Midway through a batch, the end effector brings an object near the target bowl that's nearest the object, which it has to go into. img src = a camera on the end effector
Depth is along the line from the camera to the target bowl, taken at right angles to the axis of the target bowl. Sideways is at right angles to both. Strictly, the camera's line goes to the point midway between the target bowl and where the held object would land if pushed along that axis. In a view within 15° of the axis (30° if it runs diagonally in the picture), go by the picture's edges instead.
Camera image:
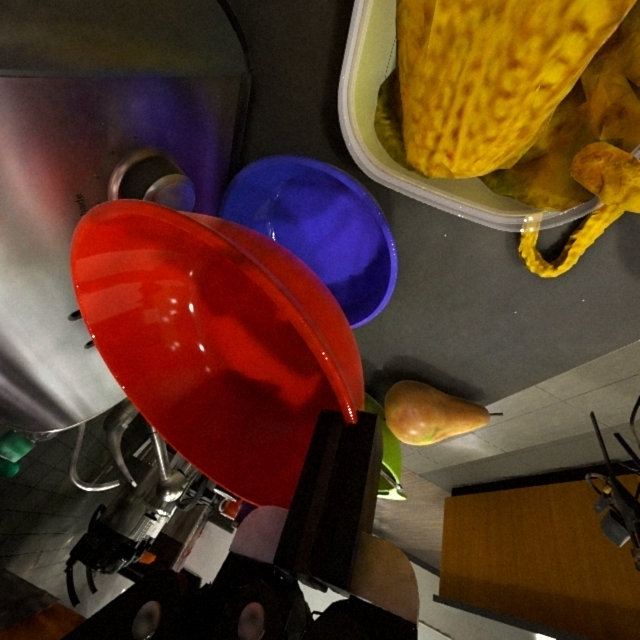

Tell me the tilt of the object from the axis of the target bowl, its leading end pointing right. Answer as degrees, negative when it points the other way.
12
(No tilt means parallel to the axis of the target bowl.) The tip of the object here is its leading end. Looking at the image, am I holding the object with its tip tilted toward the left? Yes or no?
No
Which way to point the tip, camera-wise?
Toward the camera.
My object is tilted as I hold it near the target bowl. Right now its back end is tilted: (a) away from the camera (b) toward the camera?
b
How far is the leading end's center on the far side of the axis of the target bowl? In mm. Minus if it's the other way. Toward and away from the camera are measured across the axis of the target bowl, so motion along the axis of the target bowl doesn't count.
-16.1
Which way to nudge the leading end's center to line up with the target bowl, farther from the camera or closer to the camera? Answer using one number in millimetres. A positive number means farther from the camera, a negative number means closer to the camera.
16.1
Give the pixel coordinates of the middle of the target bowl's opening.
(301, 261)
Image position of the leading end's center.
(265, 334)
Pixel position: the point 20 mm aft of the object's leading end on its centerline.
(239, 355)
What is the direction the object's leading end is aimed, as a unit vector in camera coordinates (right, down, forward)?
[0.46, -0.45, 0.76]
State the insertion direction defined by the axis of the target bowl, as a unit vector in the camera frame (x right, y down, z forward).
[0.37, -0.66, 0.66]
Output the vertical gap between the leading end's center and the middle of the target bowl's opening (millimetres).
80.5
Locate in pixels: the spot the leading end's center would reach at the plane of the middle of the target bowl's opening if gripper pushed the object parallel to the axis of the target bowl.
(321, 256)
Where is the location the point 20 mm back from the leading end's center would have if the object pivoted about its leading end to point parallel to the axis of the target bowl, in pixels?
(244, 363)
